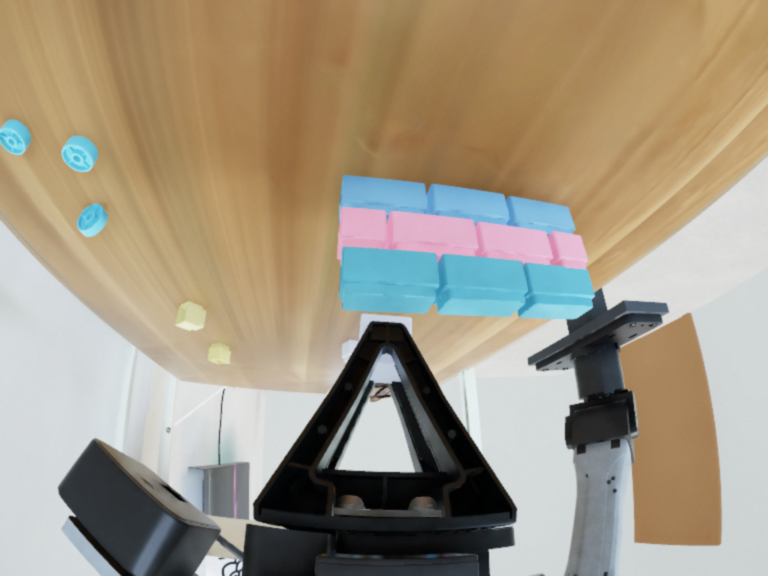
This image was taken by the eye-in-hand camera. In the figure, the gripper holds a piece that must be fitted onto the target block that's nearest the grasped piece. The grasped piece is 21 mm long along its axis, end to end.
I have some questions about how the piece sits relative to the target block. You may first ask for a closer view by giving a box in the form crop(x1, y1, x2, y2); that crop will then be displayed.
crop(270, 260, 470, 460)
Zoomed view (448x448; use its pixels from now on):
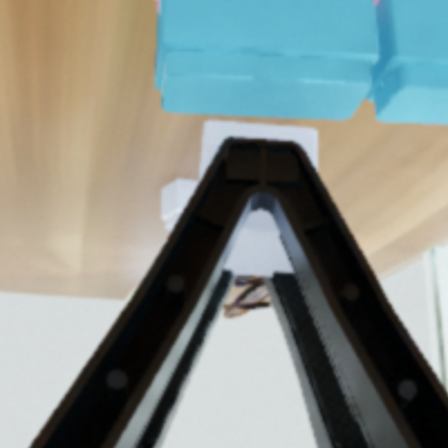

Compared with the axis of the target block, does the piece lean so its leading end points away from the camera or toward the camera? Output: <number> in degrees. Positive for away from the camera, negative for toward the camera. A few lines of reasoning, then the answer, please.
If it were straight, the piece would be seen about 70° from end-on
It's seen about 56° from end-on
Its back end leans 70 - 56 = 14° toward the camera, so its leading end points away from the camera
Answer: +14

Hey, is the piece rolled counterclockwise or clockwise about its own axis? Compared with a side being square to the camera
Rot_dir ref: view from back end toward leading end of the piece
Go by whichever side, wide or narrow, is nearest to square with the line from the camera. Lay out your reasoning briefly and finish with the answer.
Across its leading end, its midline runs from (202, 150) to (310, 158)
Square to the camera, that would run from (202, 152) to (310, 156)
So it's rolled about 4° clockwise
Answer: Clockwise

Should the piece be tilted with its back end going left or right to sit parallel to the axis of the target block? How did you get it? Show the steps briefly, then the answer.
Leading end at (256, 154)
20 mm back along its center line: (252, 251)
If it were straight, that would be at (258, 260)
The difference has a component of 5.3 px left
At about 5.76 px/mm, that's 5.3 / 5.76 = 0.9 mm
Its back end leans asin(0.9 / 20) = 3° that way, so its leading end points right
Answer: Right

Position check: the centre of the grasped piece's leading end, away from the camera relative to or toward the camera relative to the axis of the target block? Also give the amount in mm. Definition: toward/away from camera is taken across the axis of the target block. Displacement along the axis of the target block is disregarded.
Away, 4.1 mm

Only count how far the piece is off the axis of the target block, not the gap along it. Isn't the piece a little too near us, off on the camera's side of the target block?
No

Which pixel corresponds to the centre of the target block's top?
(264, 99)

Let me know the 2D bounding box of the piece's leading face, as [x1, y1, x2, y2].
[200, 118, 318, 186]

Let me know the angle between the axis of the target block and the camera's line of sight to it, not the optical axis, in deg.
66°

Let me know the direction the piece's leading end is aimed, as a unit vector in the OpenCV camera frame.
[0.03, -0.76, 0.64]

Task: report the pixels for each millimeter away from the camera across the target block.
2.2

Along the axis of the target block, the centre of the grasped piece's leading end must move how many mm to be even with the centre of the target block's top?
9.2 mm

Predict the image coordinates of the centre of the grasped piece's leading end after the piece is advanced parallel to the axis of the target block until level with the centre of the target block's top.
(255, 108)
